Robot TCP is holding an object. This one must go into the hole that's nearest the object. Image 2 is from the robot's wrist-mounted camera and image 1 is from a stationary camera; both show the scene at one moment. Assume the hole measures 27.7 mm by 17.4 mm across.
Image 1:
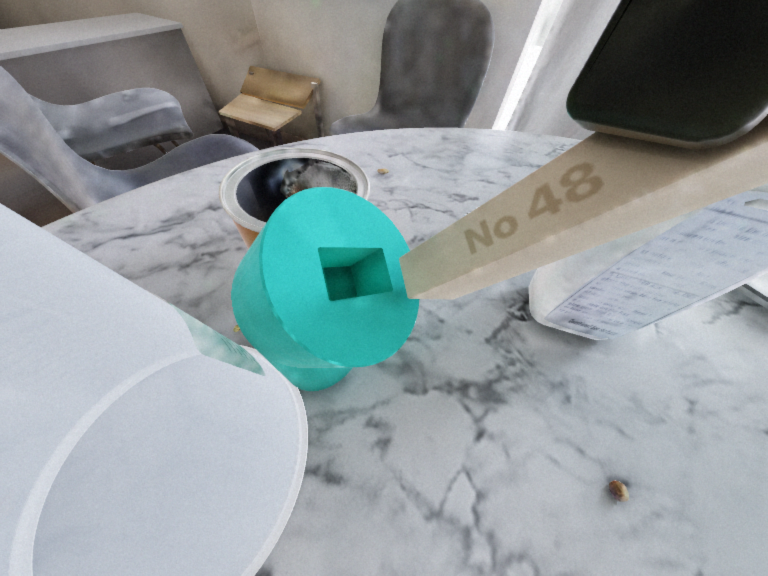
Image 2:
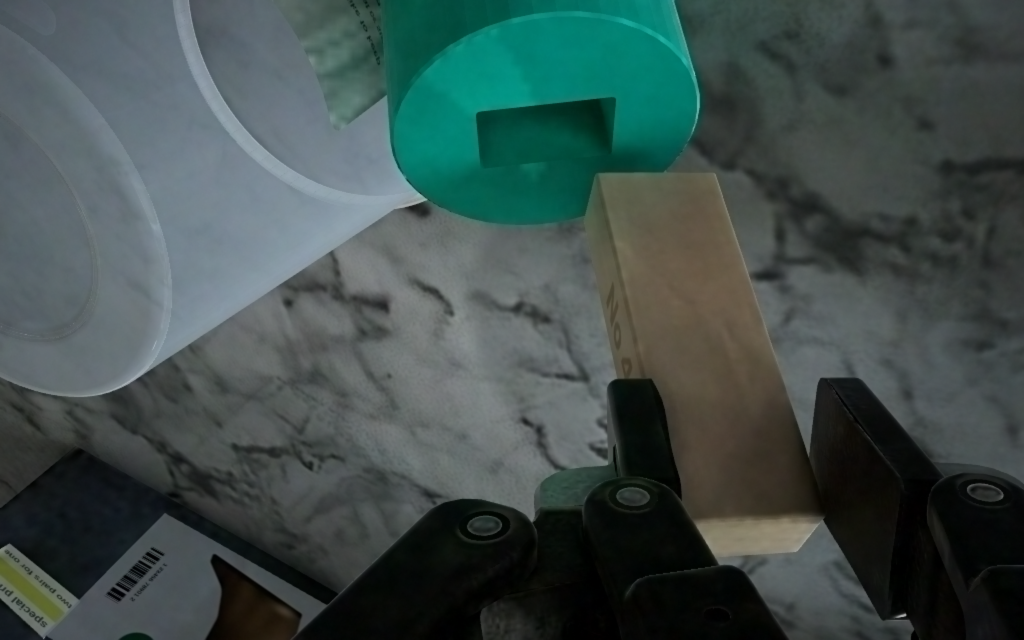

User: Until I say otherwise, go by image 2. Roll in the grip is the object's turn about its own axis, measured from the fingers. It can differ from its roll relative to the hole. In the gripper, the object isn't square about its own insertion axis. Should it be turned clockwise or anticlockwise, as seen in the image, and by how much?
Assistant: anticlockwise, 7°
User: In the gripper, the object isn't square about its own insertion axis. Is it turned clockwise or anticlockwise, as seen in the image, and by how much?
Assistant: clockwise, 7°
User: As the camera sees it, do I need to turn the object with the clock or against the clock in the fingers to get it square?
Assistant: against
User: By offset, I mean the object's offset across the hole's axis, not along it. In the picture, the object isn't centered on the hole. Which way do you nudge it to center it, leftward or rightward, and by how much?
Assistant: Leftward, 18 mm
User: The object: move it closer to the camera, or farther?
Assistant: Closer
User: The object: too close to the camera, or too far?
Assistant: Too far
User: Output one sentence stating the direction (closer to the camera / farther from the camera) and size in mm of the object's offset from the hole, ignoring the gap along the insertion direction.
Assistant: The object is 12 mm farther from the camera.
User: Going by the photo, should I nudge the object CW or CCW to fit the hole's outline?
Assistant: Nudge it 9° CCW.
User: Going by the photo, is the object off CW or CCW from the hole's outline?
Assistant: It's off 9° CW.
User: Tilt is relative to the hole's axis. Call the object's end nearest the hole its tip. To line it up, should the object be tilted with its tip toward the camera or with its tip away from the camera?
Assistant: Tilt it 5° with its tip toward the camera.
